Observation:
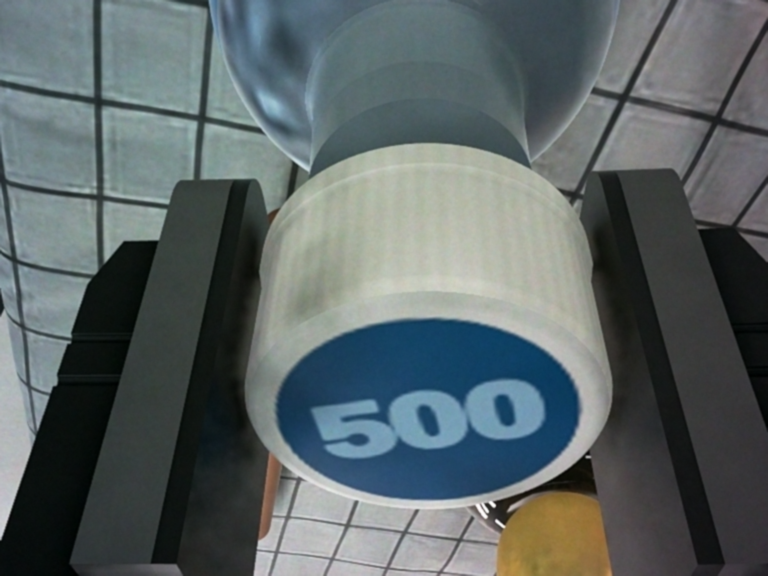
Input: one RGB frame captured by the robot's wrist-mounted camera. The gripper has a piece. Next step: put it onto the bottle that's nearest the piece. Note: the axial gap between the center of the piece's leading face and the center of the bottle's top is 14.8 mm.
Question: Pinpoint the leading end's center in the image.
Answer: (424, 275)
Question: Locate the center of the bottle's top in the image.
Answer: (419, 196)
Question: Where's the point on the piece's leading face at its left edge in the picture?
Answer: (264, 280)
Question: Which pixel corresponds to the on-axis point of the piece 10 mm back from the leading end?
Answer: (425, 354)
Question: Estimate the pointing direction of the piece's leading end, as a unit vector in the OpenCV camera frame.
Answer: [0.02, -0.71, 0.71]
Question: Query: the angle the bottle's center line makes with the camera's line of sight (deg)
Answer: 38
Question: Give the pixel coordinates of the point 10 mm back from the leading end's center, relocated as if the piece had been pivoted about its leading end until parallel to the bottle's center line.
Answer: (427, 354)
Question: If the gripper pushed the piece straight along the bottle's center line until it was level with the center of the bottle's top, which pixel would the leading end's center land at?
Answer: (421, 182)
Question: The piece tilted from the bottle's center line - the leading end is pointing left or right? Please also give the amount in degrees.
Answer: 1° right
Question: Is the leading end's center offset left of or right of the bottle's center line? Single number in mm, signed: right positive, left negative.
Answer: 0.2
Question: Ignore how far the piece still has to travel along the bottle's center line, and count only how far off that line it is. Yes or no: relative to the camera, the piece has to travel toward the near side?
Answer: No
